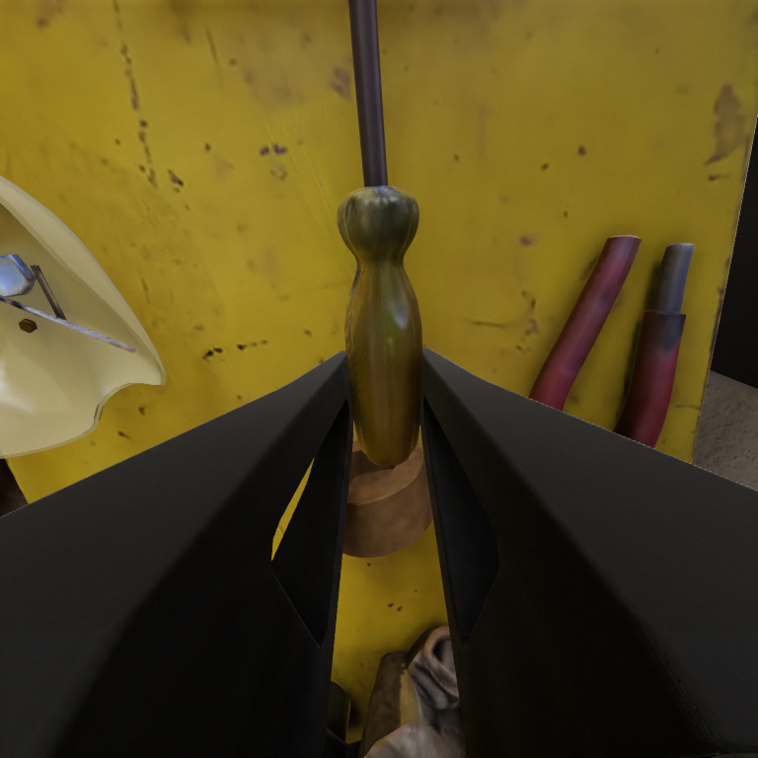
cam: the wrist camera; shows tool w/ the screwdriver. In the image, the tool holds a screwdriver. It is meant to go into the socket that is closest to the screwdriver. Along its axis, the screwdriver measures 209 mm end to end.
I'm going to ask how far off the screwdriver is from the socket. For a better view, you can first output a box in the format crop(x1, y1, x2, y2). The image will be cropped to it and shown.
crop(240, 270, 550, 580)
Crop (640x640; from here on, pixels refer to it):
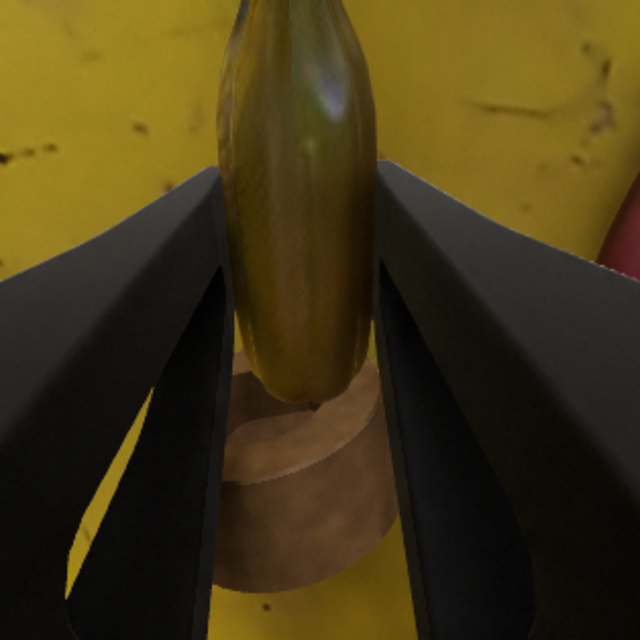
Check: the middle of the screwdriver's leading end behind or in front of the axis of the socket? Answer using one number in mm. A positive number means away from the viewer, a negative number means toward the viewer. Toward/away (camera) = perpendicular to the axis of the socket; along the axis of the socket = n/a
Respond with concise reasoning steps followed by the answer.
Leading end at [309, 380], socket at [262, 399]
Gap along the axis ≈ 5.7 mm
Pushed straight in, it lands at [317, 412]
Its miss has a component of 28.1 px toward the viewer
Scale that way ≈ 3.32 px/mm
Offset = 28.1 / 3.32 = 8.5 mm
=> -8.5
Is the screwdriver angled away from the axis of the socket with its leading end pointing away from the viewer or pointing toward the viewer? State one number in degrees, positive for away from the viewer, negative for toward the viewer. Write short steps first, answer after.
If it were straight, the screwdriver would be seen about 61° from end-on
It's seen about 50° from end-on
Its rear end leans 61 - 50 = 11° toward the viewer, so its leading end points away from the viewer
=> 11
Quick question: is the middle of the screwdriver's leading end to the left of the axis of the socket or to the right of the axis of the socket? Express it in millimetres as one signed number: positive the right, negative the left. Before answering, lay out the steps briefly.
Leading end at [309, 380], socket at [262, 399]
Gap along the axis ≈ 5.7 mm
Pushed straight in, it lands at [317, 412]
Its miss has a component of 49.8 px to the right
Scale that way ≈ 6.22 px/mm
Offset = 49.8 / 6.22 = 8.0 mm
=> 8.0
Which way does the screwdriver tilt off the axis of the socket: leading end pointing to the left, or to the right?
left
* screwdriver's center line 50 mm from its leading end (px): [286, 47]
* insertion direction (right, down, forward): [0.23, 0.94, 0.27]
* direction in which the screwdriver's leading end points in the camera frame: [0.07, 0.90, 0.44]
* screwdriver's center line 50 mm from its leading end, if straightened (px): [225, 50]
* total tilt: 14 degrees
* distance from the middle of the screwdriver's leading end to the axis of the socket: 11.6 mm
